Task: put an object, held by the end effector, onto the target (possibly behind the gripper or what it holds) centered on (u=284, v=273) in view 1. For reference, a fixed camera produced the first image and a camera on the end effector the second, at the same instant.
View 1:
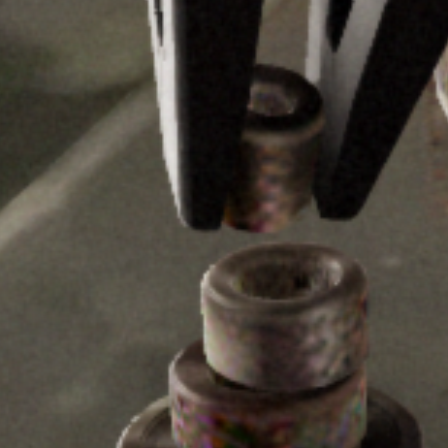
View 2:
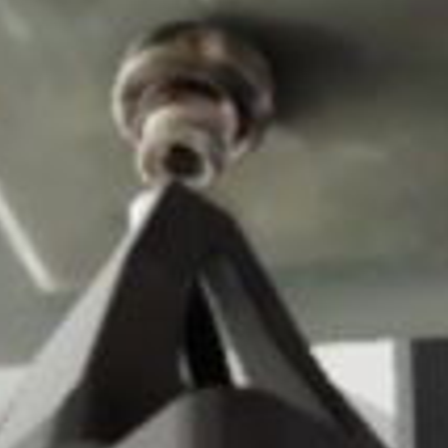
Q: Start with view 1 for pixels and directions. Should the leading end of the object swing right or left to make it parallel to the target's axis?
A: Right

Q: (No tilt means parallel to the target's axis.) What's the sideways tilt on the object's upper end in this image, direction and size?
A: Right, 10°

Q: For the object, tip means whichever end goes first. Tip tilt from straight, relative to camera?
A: 14° away from the camera.

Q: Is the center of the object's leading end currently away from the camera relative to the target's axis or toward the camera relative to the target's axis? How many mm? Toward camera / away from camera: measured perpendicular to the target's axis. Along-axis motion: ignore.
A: Toward, 0.1 mm
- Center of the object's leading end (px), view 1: x=251, y=200
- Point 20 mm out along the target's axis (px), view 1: x=274, y=80
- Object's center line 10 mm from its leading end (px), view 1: x=265, y=116
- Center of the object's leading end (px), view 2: x=162, y=206
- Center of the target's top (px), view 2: x=180, y=168
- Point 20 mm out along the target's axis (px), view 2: x=161, y=253
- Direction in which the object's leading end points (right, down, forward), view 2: [-0.16, -0.67, 0.72]
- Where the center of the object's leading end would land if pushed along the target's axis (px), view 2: x=169, y=175
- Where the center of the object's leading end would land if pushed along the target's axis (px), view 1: x=255, y=275

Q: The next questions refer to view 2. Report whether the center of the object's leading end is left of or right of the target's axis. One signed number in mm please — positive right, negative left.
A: -1.6

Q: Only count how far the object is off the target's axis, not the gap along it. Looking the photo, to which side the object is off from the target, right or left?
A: Left

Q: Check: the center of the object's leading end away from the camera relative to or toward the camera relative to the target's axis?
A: Away

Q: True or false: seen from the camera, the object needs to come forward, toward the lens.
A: True
